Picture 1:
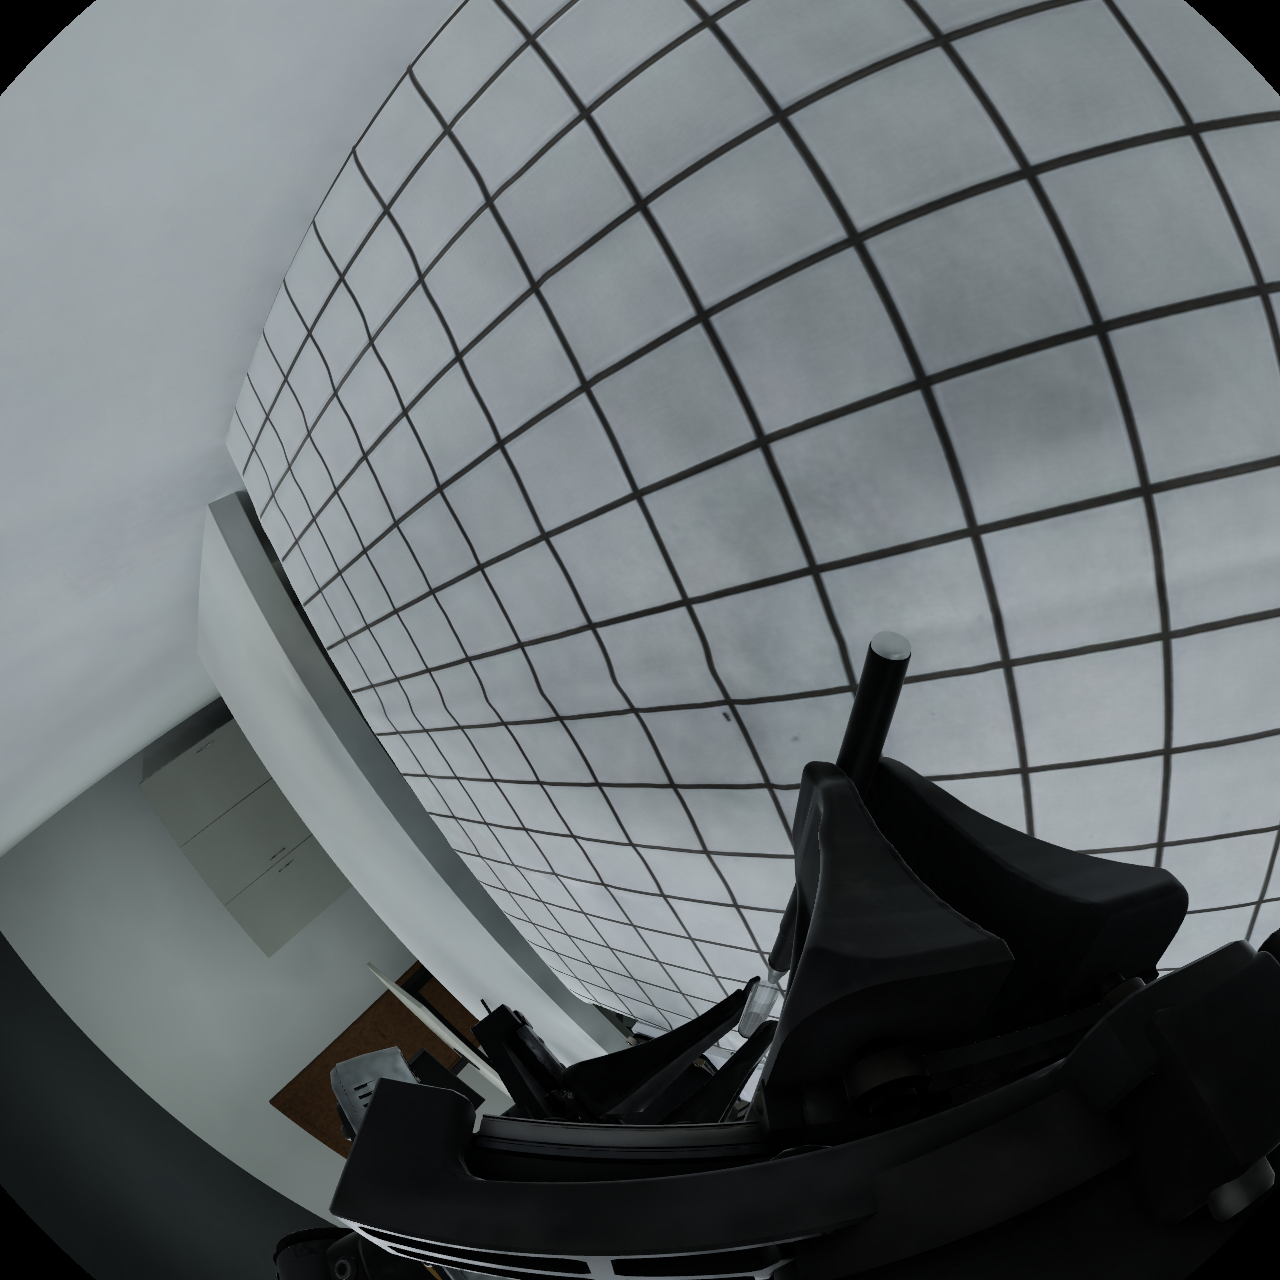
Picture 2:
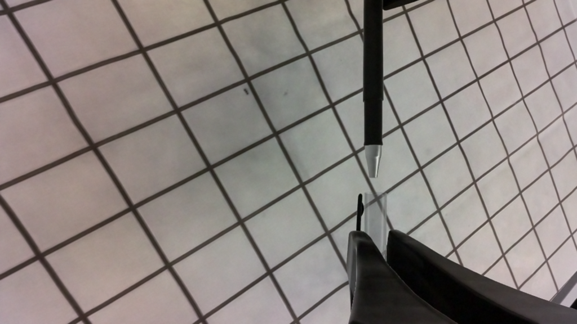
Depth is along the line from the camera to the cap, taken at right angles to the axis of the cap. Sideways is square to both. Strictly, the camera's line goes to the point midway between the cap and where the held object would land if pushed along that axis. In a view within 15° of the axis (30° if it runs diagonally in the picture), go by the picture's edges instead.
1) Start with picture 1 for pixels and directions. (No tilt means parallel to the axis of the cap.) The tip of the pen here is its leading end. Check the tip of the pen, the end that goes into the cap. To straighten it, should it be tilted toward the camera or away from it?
Away from it

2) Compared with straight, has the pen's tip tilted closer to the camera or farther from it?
Closer to the camera.

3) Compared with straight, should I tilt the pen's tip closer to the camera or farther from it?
Farther from the camera.

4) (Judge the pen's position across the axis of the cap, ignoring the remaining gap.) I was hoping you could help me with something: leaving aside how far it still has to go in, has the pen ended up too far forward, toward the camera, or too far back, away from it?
back

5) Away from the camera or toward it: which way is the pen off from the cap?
away

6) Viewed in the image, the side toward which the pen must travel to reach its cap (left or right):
Left

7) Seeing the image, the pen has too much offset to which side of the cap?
The right
